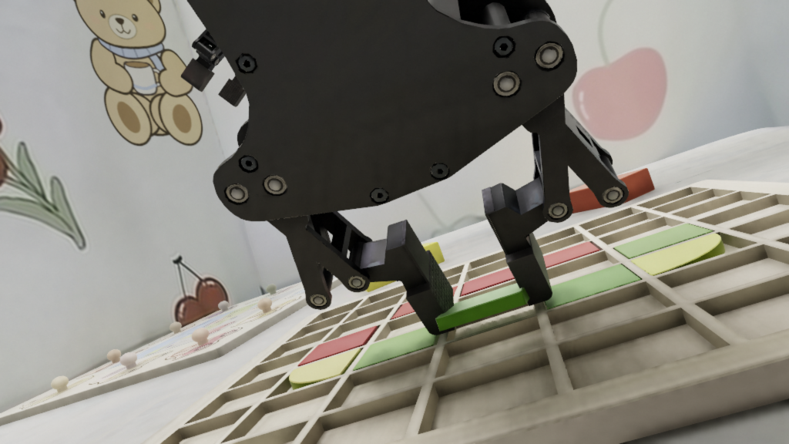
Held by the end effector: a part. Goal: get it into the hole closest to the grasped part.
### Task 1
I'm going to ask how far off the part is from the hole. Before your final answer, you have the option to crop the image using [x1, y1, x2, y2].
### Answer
[400, 230, 560, 390]
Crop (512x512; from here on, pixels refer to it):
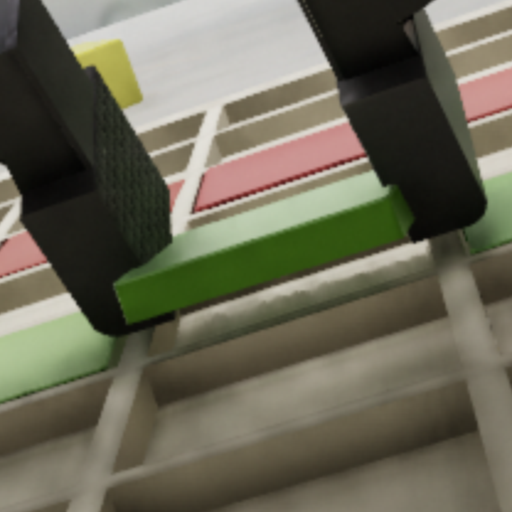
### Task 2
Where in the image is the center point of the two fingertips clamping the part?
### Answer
[273, 196]
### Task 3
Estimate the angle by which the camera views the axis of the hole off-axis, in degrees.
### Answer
77°
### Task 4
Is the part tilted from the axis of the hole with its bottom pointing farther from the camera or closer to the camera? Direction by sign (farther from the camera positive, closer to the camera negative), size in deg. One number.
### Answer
-6
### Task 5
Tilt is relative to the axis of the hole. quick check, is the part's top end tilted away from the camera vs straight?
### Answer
yes
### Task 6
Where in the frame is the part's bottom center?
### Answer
[284, 255]
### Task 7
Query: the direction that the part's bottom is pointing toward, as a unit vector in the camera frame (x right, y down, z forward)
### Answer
[0.34, 0.94, -0.07]
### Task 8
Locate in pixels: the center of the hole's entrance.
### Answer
[290, 275]
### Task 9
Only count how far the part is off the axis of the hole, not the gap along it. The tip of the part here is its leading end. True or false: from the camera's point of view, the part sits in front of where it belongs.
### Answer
True
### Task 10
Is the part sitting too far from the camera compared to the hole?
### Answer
No
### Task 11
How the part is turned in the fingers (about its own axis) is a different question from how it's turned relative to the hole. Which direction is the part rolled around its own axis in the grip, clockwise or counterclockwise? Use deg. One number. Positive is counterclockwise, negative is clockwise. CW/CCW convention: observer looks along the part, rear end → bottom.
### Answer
0
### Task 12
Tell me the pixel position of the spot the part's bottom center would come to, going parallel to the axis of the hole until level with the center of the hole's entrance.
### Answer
[294, 282]
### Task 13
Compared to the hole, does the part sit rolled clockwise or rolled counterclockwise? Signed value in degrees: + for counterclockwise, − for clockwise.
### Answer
-7
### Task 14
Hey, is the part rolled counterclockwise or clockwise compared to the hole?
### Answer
clockwise
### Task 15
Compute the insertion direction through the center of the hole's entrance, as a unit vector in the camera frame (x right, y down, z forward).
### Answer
[0.35, 0.94, 0.02]
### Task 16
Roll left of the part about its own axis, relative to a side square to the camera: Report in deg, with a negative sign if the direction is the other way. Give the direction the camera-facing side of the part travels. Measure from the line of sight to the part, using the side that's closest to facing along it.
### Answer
12
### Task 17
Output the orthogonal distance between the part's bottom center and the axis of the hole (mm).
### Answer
3.1 mm
